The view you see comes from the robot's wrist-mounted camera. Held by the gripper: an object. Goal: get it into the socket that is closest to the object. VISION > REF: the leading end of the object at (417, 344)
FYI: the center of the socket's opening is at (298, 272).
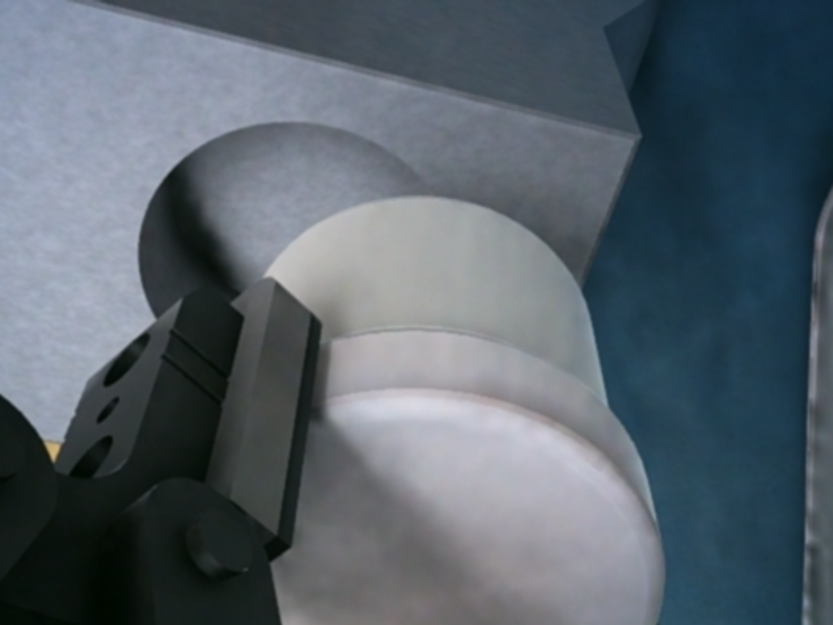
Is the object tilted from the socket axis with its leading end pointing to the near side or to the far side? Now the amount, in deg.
0 deg
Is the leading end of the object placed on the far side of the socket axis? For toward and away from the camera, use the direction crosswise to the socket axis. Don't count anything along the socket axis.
no
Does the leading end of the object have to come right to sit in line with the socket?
no
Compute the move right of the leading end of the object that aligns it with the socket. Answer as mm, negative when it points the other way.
-18.9
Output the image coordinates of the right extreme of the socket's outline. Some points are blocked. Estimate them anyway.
(457, 287)
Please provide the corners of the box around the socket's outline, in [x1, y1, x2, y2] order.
[138, 122, 458, 401]
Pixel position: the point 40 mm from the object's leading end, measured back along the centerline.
(414, 541)
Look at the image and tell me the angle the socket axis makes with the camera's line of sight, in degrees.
30 deg
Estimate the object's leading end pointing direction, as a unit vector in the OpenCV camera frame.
[0.03, -0.57, 0.82]
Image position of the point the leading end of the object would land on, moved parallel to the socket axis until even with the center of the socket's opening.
(418, 228)
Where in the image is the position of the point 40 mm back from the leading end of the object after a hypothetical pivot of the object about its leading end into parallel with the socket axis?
(416, 542)
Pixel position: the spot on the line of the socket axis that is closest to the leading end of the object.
(277, 391)
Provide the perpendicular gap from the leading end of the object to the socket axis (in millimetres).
21.5 mm
